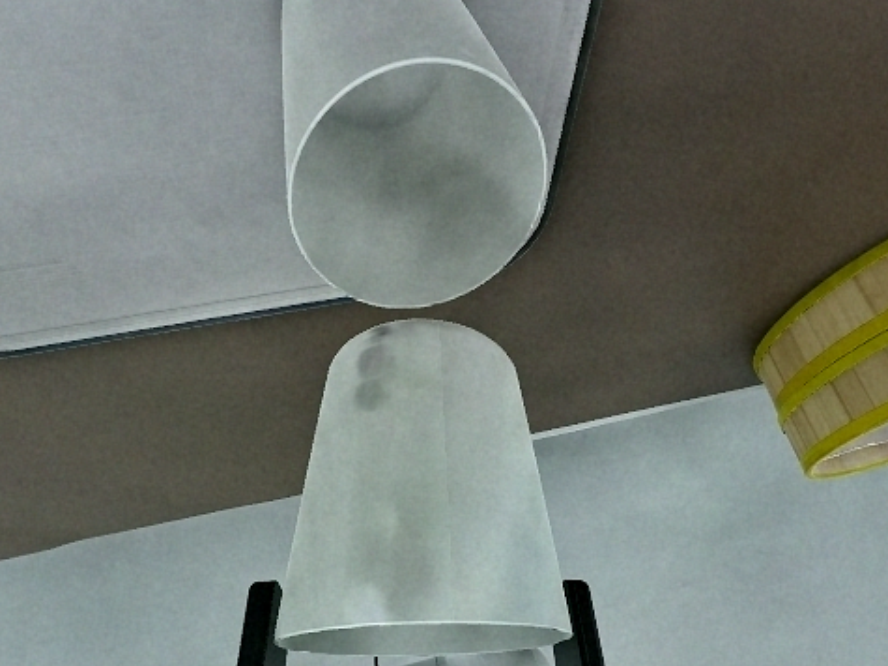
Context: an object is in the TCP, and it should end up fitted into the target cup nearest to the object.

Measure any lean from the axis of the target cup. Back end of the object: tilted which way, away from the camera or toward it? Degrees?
Toward the camera, 3°
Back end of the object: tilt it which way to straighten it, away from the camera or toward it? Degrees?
Away from the camera, 3°
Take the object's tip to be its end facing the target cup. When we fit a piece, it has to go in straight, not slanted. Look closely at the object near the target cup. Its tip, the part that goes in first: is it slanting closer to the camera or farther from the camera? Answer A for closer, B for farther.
B
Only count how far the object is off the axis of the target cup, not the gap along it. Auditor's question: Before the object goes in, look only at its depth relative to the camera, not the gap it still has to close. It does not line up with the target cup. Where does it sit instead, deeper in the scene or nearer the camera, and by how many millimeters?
Deeper in the scene, 20.3 mm
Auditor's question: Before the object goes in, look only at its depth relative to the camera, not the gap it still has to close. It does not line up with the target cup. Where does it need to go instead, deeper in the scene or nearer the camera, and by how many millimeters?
Nearer the camera, 20.3 mm
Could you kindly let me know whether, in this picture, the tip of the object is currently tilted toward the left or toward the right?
The tip is tilted toward the right.
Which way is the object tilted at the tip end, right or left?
Right
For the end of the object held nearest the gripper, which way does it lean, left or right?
left
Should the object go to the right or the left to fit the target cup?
It should go to the right.
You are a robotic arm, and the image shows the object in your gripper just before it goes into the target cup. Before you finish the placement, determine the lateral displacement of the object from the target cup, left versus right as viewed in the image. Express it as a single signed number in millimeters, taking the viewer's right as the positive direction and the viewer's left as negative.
-13.2 mm
